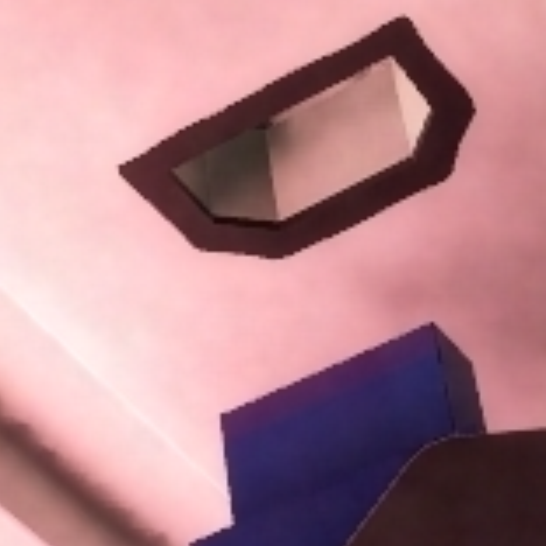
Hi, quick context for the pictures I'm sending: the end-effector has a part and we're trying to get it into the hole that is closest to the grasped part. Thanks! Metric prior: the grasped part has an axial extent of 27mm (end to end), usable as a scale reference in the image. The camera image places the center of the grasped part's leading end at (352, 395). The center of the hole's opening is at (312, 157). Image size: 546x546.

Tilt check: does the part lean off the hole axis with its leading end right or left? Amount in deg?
1° right

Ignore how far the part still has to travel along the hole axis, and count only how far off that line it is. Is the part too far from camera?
Yes

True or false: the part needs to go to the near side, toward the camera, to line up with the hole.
True

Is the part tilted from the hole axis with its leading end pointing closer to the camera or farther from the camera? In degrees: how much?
5° closer

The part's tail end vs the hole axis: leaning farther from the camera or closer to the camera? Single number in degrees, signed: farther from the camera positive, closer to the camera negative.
5

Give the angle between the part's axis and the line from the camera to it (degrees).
55

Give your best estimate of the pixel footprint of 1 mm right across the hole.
14.0

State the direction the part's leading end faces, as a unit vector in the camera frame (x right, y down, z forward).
[-0.13, -0.75, 0.65]

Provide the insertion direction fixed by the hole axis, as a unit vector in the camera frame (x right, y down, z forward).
[-0.14, -0.68, 0.72]

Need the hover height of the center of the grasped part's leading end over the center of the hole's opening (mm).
15.6

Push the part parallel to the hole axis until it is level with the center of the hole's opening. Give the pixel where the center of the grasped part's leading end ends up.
(325, 237)
